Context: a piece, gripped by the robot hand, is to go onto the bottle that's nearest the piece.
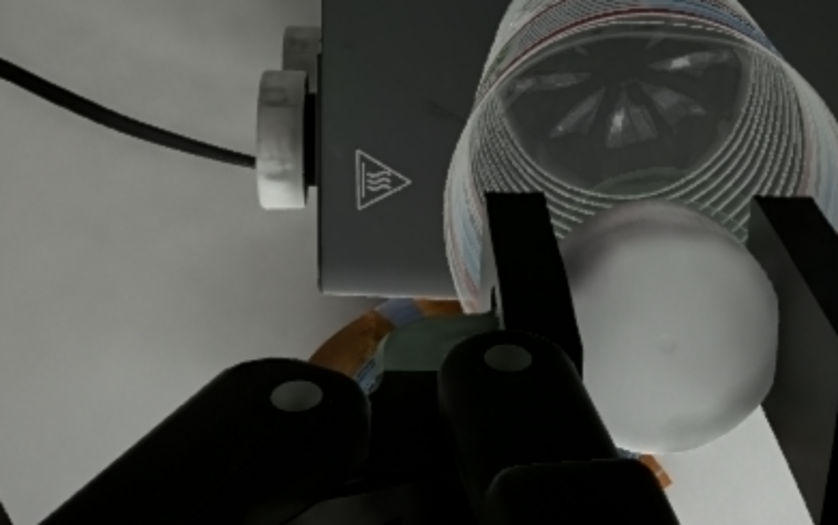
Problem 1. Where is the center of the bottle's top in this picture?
(665, 307)
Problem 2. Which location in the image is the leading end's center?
(647, 312)
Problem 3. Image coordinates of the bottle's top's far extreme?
(680, 410)
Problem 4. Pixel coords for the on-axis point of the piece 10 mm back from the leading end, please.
(664, 340)
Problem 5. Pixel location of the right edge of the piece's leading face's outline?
(761, 292)
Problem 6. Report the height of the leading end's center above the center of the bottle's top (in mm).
12.4 mm
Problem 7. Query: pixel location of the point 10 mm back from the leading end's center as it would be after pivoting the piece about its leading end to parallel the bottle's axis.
(652, 344)
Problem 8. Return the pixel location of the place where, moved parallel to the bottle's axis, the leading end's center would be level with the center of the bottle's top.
(643, 277)
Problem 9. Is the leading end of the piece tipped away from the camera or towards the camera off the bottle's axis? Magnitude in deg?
away, 1°
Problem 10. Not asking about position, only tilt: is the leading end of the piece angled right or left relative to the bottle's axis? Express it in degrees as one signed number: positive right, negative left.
-8
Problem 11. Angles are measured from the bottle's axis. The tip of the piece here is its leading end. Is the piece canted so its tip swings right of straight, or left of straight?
Left
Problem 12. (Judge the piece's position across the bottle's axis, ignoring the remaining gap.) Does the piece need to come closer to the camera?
No.
